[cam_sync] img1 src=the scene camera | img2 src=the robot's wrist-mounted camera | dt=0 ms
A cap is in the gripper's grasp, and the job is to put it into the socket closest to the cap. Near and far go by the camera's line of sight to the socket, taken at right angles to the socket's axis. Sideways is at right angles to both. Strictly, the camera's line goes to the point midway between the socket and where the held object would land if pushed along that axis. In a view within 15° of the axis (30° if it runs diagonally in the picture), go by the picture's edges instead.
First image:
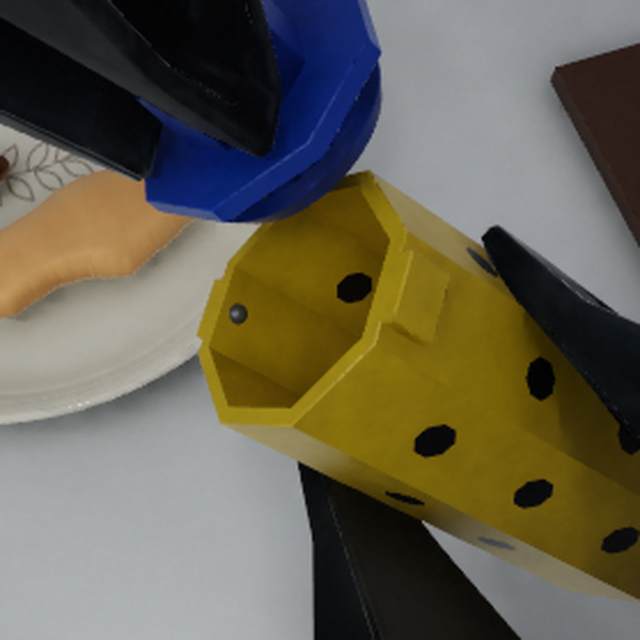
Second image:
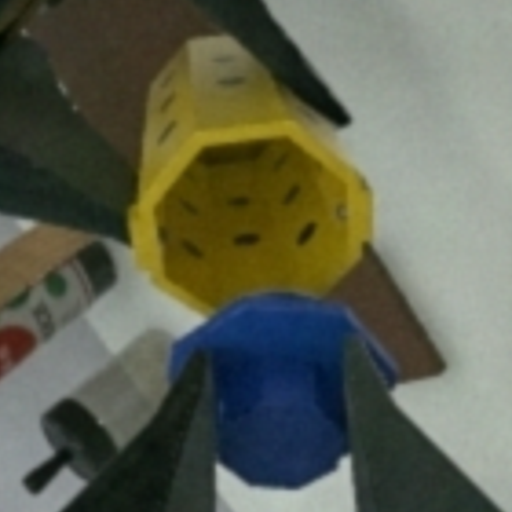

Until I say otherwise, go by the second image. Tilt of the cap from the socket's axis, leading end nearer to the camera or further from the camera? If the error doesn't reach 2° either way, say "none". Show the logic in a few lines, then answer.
If it were straight, the cap would be seen about 35° from end-on
It's seen about 40° from end-on
Its back end leans 40 - 35 = 5° further from the camera, so its leading end points nearer to the camera
Final answer: Nearer

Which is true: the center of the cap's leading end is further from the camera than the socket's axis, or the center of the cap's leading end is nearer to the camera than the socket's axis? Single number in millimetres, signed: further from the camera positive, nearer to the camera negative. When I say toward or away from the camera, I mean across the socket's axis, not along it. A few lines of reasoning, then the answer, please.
The second image: leading end at (279, 353), socket at (254, 229)
The first image: leading end at (297, 140), socket at (291, 298)
Let g be the gap along the axis, d the offset away from the second image's camera, and s the offset to the right in the second image
s ≈ -0.8 mm
In the second image it looks 27.7 mm out along the axis: 0.43 g + 0.9 d + 0.01 s = 27.7
In the first image it looks 13.0 mm out along the axis: 0.83 g + 0.27 d + 0.49 s = 13.0
Solving: g = 7.2 mm, d = 27.3 mm
Final answer: 27.3

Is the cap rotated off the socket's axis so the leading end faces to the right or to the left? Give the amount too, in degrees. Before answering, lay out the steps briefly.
Leading end at (279, 353)
20 mm back along its center line: (280, 417)
If it were straight, that would be at (292, 409)
The difference has a component of 13.6 px to the left
At about 4.98 px/mm, that's 13.6 / 4.98 = 2.7 mm
Its back end leans asin(2.7 / 20) = 8° that way, so its leading end points to the right
Final answer: Right, 8°

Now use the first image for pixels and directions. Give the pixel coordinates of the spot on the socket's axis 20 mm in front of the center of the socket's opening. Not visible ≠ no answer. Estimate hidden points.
(202, 247)

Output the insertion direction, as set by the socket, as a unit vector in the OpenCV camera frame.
[0.79, 0.40, 0.47]

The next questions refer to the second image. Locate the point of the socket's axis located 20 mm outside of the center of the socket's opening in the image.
(264, 274)

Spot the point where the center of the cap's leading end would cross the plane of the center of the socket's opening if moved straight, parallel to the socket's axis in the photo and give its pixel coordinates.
(275, 336)

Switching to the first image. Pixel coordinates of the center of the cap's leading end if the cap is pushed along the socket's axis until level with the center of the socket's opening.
(326, 159)
